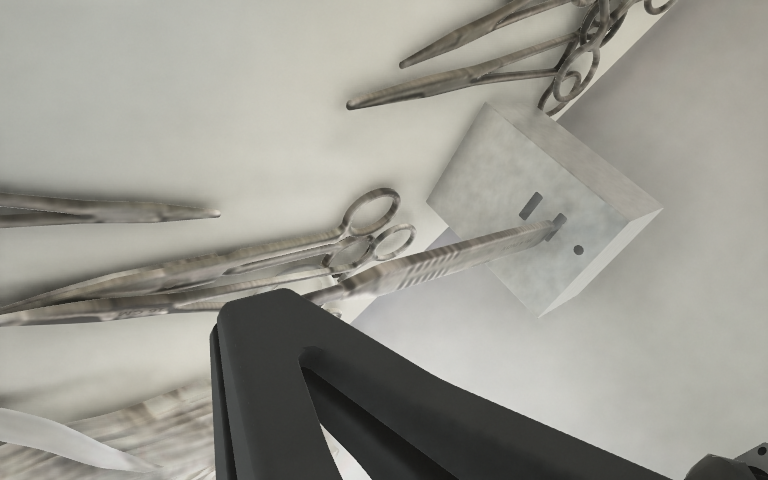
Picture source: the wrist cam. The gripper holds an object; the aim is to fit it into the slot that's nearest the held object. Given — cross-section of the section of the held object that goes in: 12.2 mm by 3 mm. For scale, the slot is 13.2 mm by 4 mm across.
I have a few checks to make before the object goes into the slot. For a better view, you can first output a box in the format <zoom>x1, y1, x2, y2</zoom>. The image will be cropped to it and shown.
<zoom>450, 180, 560, 290</zoom>
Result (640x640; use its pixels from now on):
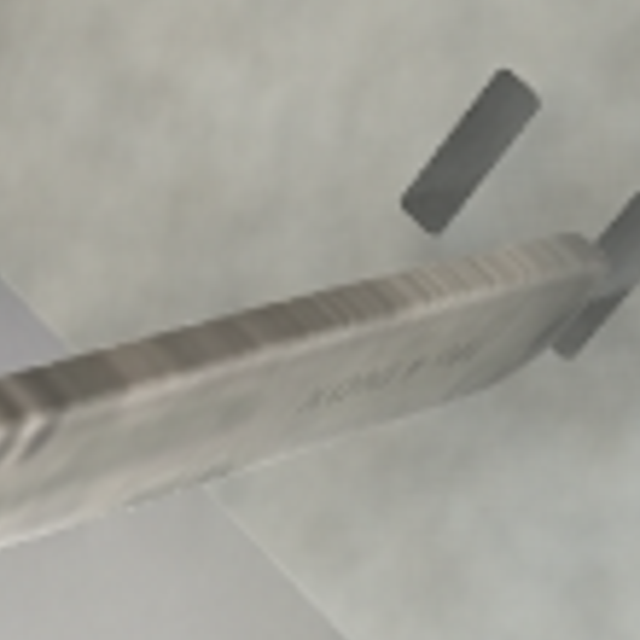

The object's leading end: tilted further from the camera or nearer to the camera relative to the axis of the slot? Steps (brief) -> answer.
If it were straight, the object would be seen about 28° from end-on
It's seen about 23° from end-on
Its back end leans 28 - 23 = 5° nearer to the camera, so its leading end points further from the camera
Answer: further

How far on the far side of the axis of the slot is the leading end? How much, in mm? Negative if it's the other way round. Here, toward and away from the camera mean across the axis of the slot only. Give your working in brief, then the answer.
Leading end at (563, 301), slot at (604, 277)
Gap along the axis ≈ 7.5 mm
Pushed straight in, it lands at (614, 283)
Its miss has a component of 7.5 px nearer to the camera
Scale that way ≈ 13.78 px/mm
Offset = 7.5 / 13.78 = 0.5 mm
Answer: -0.5

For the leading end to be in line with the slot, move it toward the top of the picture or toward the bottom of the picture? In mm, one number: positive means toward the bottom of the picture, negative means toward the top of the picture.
-0.6

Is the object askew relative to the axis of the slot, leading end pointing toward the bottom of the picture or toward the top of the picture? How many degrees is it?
down, 1 degree

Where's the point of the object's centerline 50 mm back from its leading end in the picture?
(182, 410)

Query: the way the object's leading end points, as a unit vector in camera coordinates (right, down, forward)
[0.66, -0.13, 0.74]

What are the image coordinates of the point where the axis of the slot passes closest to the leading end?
(552, 294)
